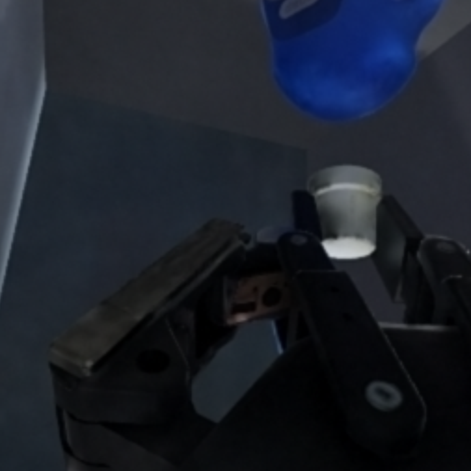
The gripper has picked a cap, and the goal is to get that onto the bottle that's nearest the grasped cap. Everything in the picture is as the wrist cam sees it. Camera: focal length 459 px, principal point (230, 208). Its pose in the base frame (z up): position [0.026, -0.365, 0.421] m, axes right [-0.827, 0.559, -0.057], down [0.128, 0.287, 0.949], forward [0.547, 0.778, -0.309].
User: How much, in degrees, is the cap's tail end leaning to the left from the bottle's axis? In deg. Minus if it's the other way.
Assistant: 0
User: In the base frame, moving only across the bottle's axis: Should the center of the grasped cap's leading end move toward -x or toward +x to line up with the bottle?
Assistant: -x
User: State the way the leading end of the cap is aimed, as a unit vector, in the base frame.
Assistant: [0.05, 0.12, -0.99]
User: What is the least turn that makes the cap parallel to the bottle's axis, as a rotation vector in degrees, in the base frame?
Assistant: [-7, 3, 0]
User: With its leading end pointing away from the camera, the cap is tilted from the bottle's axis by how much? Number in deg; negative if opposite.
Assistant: +7
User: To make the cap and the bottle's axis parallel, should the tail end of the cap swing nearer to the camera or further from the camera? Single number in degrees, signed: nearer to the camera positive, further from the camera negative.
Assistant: -7
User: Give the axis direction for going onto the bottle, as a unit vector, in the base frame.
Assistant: [0.00, 0.00, -1.00]
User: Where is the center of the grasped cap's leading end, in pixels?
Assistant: (343, 183)
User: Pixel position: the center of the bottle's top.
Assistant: (348, 112)
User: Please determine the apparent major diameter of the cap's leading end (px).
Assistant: 74 px
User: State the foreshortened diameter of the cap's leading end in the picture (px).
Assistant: 35 px
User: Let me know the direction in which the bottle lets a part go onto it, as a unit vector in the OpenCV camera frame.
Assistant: [0.06, -0.95, 0.31]
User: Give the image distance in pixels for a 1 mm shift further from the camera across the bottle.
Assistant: 1.4
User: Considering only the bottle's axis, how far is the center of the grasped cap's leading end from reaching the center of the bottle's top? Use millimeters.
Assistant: 28 mm
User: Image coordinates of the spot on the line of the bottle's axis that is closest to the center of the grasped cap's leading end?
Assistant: (350, 183)
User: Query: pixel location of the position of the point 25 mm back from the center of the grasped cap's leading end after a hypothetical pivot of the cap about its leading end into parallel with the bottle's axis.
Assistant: (344, 252)
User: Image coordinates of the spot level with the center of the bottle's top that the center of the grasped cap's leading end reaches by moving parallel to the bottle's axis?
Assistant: (342, 112)
